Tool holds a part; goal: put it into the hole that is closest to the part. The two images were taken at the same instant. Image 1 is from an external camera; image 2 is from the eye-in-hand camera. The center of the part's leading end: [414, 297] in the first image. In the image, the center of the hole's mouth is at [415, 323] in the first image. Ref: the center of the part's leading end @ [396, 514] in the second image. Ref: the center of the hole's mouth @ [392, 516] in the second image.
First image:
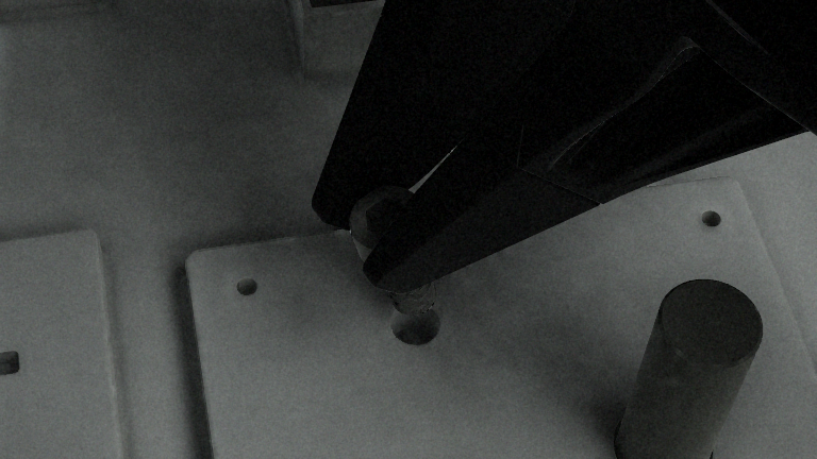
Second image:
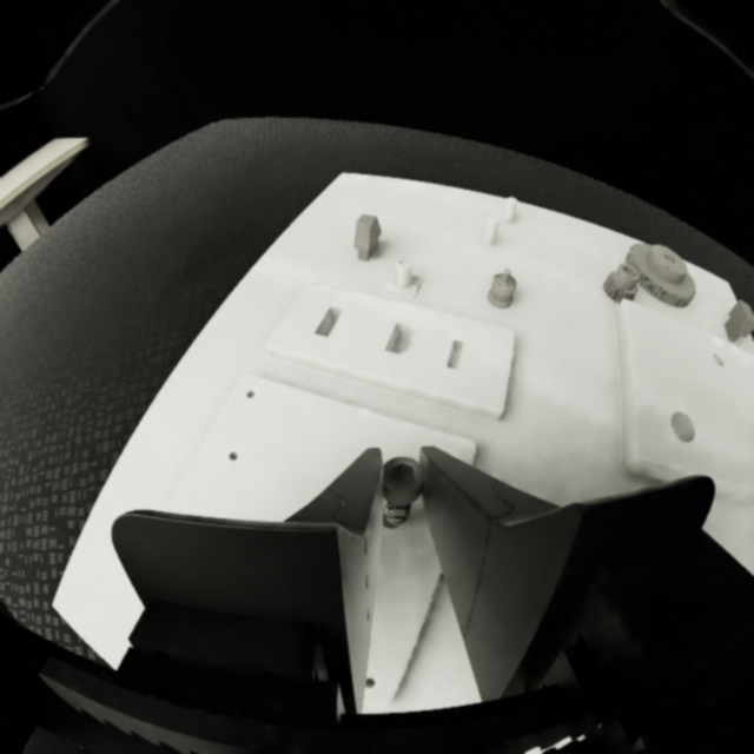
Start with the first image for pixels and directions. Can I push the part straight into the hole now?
Not yet. Swing the part's rear end 12° right and 5° away from the camera, pivoting on its bottom. Move the part 2 mm towards the camera. Then push it straight in.
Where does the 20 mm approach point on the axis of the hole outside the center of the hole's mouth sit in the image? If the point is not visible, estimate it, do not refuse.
[420, 262]
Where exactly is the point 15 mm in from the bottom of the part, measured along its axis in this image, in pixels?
[400, 256]
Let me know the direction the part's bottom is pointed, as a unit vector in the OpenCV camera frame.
[0.17, 0.50, 0.85]
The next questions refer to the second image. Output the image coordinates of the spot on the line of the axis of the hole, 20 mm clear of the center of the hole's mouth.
[392, 504]
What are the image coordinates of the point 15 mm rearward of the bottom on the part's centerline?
[399, 495]
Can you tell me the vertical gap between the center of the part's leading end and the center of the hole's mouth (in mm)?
6
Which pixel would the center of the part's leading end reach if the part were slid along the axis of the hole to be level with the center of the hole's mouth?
[396, 518]
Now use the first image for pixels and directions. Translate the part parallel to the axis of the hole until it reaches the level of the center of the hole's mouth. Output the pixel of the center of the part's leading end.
[413, 315]
